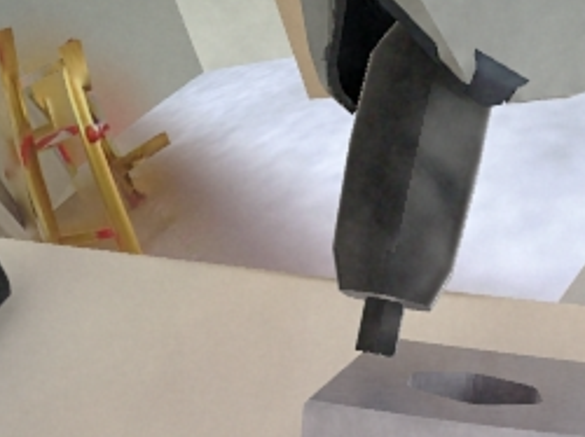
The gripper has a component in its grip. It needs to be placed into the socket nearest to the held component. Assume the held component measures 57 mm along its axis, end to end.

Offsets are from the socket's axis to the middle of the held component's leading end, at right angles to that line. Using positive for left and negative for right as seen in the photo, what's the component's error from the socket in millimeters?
+14 mm
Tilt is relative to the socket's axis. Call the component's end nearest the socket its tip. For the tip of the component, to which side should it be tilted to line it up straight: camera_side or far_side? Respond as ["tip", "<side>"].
["tip", "far_side"]
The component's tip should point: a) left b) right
b
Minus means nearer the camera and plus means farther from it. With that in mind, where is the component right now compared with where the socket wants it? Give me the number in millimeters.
-4 mm
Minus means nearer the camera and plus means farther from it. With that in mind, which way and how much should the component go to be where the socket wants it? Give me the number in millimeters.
+4 mm
